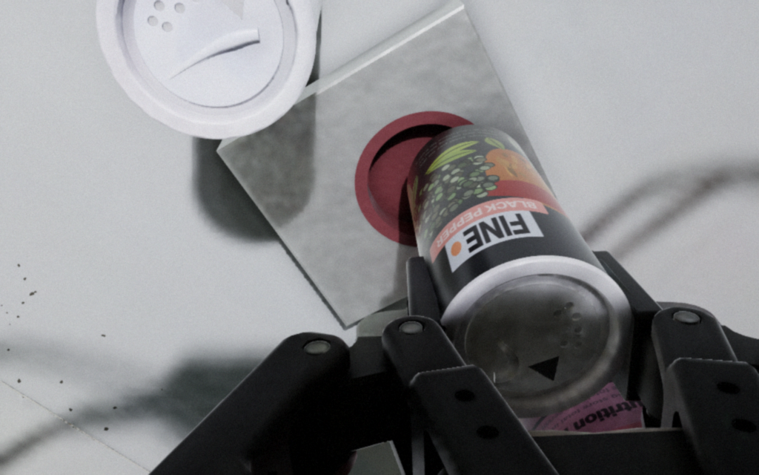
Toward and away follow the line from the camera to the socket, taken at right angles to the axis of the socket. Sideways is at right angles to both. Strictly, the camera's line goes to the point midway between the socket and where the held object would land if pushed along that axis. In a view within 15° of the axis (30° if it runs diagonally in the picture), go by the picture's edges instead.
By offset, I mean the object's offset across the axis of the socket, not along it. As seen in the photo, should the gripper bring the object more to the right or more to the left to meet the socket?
It should bring it more to the left.
